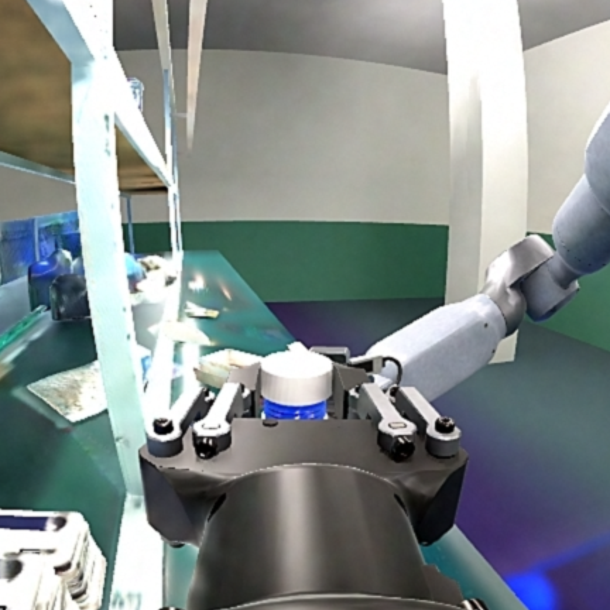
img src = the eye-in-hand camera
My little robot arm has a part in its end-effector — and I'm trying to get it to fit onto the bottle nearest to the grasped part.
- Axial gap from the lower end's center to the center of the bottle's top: 3 mm
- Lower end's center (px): (295, 390)
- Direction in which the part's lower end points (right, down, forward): [-0.01, 0.97, 0.23]
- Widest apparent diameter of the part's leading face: 73 px
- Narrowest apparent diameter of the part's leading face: 29 px
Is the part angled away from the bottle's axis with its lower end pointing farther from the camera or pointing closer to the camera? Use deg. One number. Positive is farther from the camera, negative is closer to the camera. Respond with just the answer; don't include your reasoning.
2
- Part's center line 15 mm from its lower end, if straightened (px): (296, 362)
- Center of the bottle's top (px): (295, 394)
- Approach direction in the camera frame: [-0.01, 0.98, 0.20]
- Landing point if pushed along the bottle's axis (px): (295, 395)
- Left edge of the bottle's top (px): (265, 394)
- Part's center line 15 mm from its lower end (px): (296, 362)
